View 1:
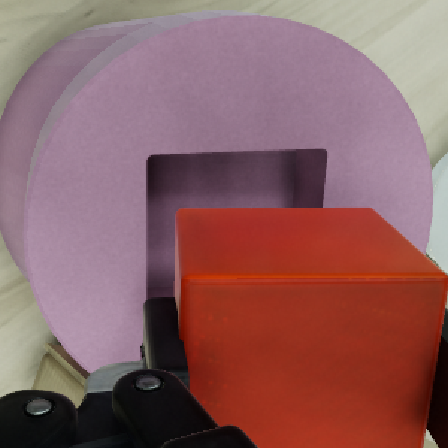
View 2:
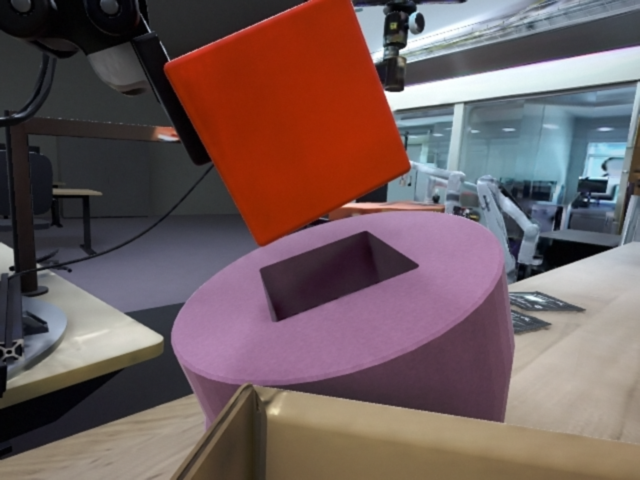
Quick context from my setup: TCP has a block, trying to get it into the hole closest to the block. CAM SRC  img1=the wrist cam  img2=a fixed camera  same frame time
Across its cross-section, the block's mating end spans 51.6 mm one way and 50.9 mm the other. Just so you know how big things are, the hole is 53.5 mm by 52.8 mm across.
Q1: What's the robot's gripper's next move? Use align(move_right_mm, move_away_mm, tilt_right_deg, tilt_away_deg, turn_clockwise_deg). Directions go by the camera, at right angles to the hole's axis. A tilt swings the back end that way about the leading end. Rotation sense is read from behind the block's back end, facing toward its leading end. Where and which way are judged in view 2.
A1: align(-4.1, 6.3, 9, -1, 0)
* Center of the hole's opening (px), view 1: (234, 238)
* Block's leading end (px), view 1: (269, 298)
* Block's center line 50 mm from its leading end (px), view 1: (301, 388)
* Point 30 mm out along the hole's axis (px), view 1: (260, 275)
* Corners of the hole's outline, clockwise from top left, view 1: (145, 154), (328, 148), (312, 312), (147, 322)
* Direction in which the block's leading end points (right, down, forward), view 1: [0.02, -0.37, 0.93]
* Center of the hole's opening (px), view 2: (328, 267)
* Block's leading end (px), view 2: (319, 198)
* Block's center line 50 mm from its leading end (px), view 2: (253, 57)
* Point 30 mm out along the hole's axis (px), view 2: (307, 196)
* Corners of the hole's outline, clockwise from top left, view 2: (258, 268), (366, 230), (421, 266), (272, 323)
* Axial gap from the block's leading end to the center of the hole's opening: 29 mm
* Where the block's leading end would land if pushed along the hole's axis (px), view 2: (340, 271)
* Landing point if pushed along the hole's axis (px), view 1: (242, 259)
